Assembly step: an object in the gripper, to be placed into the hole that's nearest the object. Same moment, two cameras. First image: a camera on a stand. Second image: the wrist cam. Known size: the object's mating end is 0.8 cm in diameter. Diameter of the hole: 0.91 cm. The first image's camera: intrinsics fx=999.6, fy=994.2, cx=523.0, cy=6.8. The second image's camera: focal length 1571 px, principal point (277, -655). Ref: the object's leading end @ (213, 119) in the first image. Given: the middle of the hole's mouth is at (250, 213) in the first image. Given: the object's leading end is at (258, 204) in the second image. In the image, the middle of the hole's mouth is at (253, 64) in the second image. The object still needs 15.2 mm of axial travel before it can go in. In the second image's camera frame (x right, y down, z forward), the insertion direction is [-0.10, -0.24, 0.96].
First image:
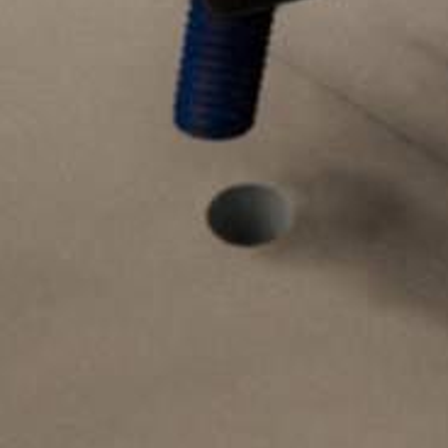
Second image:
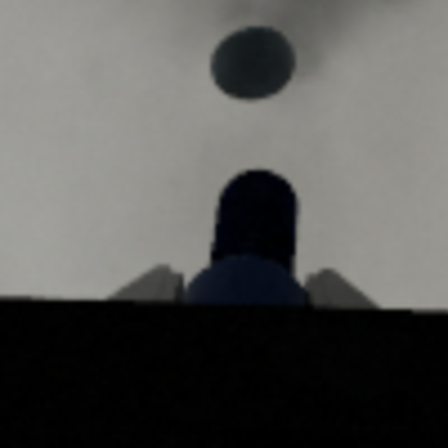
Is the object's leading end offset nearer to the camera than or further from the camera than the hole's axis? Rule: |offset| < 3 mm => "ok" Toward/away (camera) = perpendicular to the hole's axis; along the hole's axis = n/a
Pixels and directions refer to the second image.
Further
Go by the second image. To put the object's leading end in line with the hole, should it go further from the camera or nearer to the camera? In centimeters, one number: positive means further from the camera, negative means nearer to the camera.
-0.4
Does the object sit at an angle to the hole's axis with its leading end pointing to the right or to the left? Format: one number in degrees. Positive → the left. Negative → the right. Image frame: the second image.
-8
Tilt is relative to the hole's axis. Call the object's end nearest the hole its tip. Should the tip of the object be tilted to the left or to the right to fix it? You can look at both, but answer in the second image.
The tip should be tilted to the left.
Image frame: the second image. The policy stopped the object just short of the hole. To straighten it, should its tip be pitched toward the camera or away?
Its tip should be pitched toward the camera.
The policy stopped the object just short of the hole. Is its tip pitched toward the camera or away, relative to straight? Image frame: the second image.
Its tip is pitched away from the camera.
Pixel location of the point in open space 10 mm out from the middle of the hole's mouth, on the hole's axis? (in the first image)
(254, 149)
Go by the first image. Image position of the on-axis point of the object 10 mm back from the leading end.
(228, 33)
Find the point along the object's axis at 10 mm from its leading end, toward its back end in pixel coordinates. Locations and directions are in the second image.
(251, 269)
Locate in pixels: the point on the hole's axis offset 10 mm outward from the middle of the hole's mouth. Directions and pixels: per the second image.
(261, 130)
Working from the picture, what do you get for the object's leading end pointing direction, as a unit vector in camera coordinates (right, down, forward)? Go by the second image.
[0.05, -0.07, 1.00]
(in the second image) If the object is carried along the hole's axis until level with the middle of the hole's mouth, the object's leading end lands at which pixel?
(246, 98)
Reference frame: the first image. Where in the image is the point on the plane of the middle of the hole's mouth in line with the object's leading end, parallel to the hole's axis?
(210, 220)
